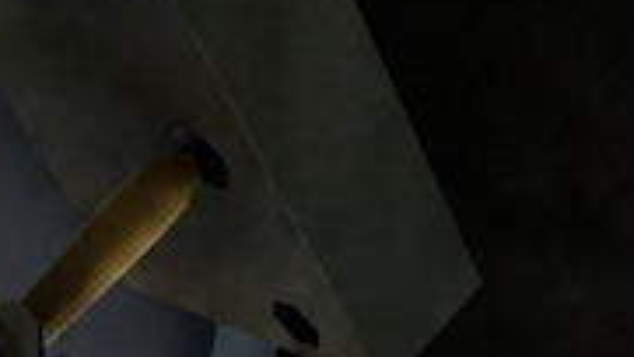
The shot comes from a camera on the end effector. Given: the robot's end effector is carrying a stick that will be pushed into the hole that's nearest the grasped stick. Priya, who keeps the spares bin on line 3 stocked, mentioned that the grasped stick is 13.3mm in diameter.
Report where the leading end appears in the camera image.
[188, 159]

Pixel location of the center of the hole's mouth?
[201, 159]

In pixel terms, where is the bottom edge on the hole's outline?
[226, 187]

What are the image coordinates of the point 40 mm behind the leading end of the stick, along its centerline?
[66, 287]

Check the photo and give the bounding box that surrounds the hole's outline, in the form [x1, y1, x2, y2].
[173, 129, 229, 189]

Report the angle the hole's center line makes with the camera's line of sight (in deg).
65.0°

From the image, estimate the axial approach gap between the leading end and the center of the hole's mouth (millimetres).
2 mm

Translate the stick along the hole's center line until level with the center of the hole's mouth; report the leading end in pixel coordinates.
[195, 153]

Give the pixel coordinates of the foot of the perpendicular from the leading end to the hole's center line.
[194, 165]

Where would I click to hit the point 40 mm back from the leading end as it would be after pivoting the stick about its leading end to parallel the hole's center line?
[56, 279]
